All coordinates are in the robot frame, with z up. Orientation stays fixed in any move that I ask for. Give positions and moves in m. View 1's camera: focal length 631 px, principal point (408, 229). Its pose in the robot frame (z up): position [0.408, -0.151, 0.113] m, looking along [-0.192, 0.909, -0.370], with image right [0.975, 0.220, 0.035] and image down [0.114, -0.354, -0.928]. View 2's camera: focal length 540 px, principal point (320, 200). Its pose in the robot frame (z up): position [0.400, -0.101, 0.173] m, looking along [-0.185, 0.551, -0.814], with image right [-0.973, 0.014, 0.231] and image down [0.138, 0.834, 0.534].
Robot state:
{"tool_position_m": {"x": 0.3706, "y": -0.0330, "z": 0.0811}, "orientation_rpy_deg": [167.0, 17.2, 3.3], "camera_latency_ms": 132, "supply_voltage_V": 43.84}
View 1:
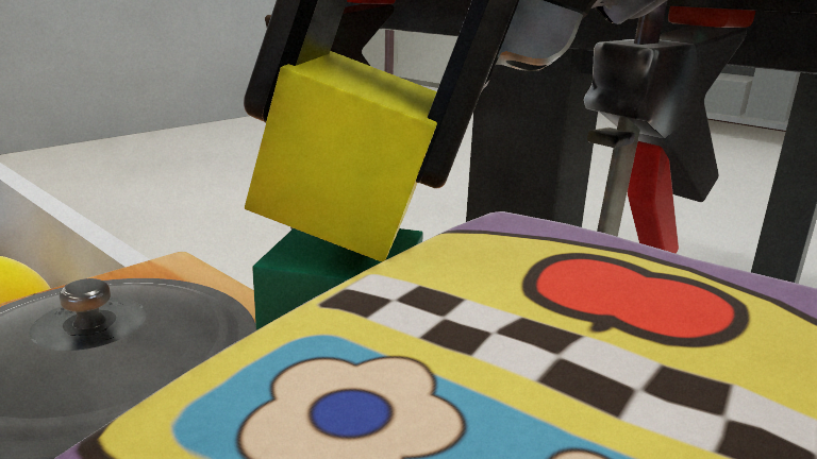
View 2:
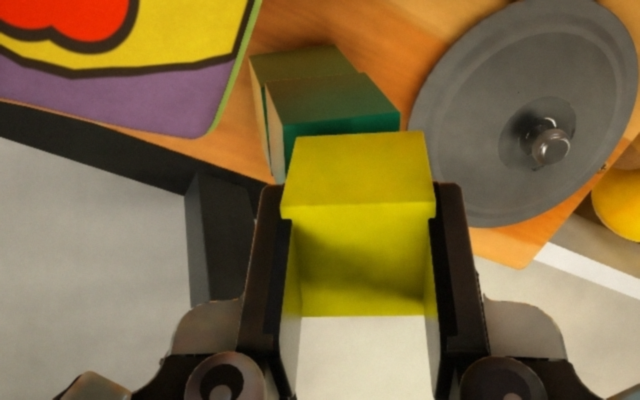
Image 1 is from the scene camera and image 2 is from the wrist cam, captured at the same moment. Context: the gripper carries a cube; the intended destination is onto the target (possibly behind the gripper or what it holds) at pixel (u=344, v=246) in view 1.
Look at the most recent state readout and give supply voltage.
43.84 V
